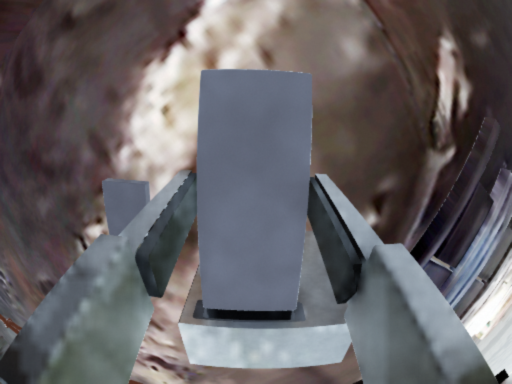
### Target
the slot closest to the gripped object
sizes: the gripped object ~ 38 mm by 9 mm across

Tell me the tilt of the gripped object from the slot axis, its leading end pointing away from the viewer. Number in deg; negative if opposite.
-7.6
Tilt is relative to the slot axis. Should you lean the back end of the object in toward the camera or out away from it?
toward
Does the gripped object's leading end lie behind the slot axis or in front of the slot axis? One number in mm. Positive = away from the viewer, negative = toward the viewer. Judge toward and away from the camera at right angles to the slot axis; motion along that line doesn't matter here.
0.6
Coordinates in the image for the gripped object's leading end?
(249, 304)
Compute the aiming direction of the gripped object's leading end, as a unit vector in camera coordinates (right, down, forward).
[-0.03, 0.99, 0.17]
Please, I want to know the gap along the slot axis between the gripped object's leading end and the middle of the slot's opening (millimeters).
3.9 mm
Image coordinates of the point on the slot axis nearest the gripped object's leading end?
(249, 305)
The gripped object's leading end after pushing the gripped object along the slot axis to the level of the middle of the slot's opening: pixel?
(249, 311)
